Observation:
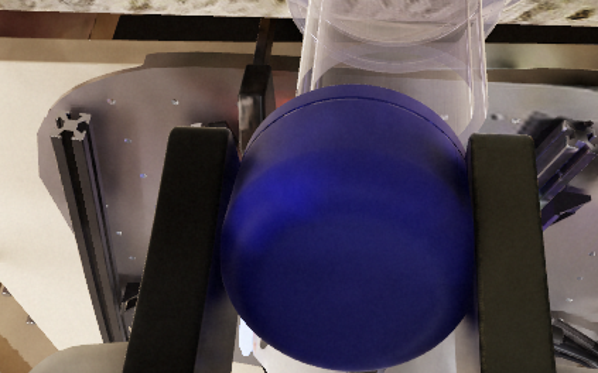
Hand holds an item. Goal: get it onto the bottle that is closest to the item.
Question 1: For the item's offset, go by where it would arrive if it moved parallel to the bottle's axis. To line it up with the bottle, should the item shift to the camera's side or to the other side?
the camera's side
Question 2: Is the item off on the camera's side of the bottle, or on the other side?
the other side
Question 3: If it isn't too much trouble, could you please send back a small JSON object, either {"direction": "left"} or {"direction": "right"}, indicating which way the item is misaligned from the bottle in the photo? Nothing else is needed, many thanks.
{"direction": "left"}
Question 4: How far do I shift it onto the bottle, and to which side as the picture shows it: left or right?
4.2 mm to the right
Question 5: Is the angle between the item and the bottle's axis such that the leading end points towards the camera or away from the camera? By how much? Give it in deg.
26° away
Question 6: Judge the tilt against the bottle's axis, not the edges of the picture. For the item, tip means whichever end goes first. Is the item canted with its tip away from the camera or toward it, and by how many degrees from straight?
Tip away from the camera, 26°
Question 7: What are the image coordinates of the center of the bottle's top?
[390, 108]
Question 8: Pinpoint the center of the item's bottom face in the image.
[355, 189]
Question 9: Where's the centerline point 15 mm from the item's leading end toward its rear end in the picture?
[349, 258]
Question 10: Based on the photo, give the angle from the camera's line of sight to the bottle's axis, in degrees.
51
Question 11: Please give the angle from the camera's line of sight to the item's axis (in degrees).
32
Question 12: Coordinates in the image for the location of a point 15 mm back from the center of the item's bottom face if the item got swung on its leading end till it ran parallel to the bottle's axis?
[348, 294]
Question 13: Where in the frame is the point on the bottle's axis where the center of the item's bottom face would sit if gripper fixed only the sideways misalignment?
[388, 164]
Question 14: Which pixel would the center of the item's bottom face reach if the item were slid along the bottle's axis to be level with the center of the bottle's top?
[358, 134]
